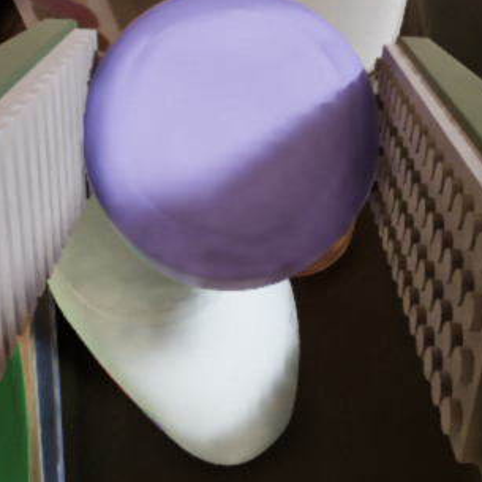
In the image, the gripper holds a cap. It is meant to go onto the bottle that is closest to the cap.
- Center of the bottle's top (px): (138, 210)
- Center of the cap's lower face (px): (230, 156)
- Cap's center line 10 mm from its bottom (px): (231, 137)
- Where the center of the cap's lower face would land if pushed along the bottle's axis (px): (238, 227)
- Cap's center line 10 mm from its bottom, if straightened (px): (226, 124)
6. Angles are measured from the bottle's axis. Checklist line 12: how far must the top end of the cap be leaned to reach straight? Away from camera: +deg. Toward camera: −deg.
12.3°
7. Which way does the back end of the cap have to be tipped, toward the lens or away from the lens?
Away from the lens
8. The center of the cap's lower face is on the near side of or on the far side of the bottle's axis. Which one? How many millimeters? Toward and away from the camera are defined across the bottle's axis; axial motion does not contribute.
Near side, 8.5 mm
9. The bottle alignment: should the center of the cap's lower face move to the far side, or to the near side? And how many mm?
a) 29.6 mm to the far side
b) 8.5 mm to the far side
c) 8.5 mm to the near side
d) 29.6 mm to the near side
b
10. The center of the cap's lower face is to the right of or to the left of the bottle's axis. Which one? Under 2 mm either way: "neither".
Right
